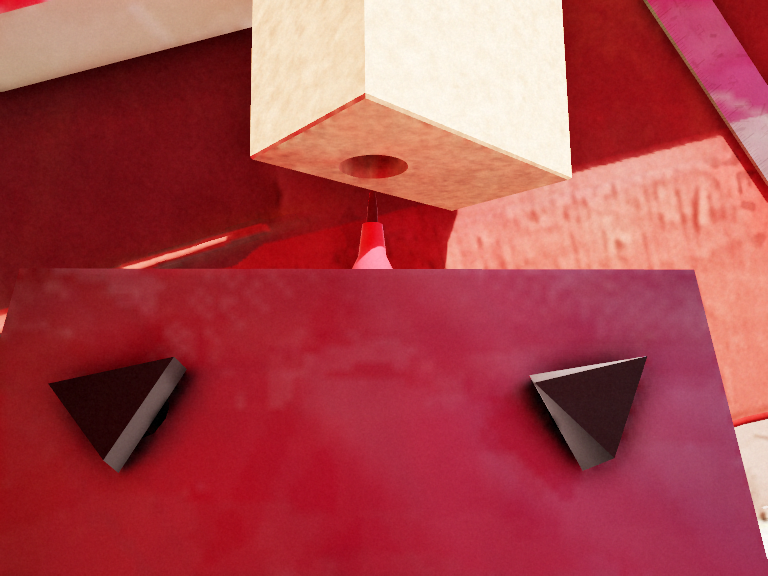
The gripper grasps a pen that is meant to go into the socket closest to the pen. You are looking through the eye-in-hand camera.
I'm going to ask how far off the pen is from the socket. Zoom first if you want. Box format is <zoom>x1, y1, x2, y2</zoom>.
<zoom>270, 120, 470, 320</zoom>
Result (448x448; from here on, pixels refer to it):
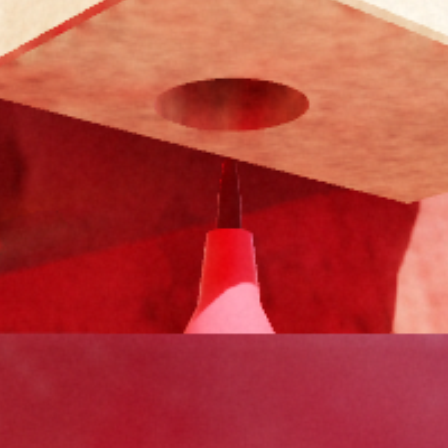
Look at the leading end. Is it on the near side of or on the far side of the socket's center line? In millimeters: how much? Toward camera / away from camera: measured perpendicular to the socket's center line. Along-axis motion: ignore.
0 mm
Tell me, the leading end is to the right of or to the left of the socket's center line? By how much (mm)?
0 mm
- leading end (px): (229, 156)
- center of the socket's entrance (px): (231, 106)
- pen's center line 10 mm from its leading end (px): (229, 255)
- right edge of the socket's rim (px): (309, 105)
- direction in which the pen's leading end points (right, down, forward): [0.00, -0.98, 0.18]
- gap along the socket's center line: 5 mm
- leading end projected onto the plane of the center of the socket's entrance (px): (228, 106)
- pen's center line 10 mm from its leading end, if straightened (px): (230, 256)
